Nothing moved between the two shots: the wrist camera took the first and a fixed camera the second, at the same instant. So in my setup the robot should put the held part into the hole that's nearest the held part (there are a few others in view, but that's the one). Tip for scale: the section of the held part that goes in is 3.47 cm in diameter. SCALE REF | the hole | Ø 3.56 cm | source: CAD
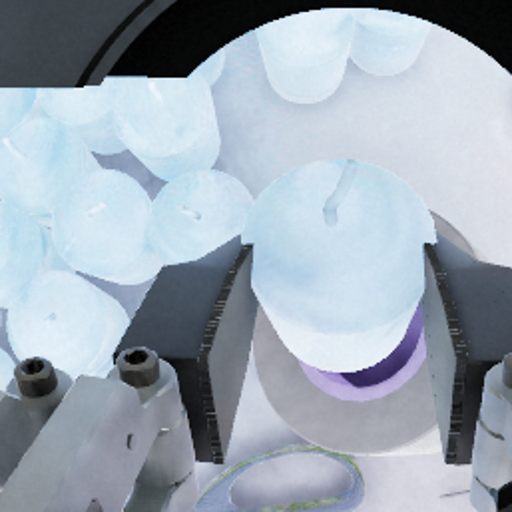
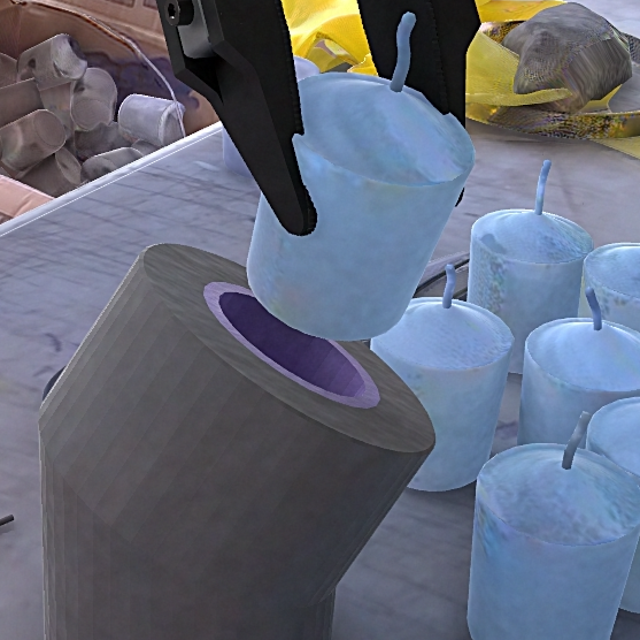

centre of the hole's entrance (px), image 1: (360, 322)
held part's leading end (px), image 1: (341, 310)
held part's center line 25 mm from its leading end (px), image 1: (339, 270)
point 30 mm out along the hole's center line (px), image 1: (300, 297)
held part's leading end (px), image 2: (325, 289)
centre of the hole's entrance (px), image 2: (293, 343)
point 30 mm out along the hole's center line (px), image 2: (374, 224)
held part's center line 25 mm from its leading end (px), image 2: (358, 191)
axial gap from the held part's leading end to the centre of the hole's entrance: 13.6 mm
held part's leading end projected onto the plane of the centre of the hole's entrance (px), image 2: (288, 343)
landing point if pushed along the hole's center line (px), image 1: (366, 320)
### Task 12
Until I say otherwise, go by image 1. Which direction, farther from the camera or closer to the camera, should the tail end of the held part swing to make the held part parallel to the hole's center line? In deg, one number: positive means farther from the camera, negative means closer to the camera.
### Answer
+23
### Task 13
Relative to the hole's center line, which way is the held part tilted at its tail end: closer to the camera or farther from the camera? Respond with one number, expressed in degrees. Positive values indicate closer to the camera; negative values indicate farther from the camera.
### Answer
+23
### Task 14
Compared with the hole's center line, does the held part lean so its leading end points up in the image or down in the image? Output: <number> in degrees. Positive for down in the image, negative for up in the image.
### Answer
+18
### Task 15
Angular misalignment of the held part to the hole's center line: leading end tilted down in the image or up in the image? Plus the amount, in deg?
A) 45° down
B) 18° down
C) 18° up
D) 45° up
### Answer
B
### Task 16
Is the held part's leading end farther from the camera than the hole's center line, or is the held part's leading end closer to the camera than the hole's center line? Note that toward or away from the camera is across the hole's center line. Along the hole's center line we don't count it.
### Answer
closer
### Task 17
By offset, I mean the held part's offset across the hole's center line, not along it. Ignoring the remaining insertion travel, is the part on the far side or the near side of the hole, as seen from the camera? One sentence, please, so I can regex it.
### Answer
It is on the near side.
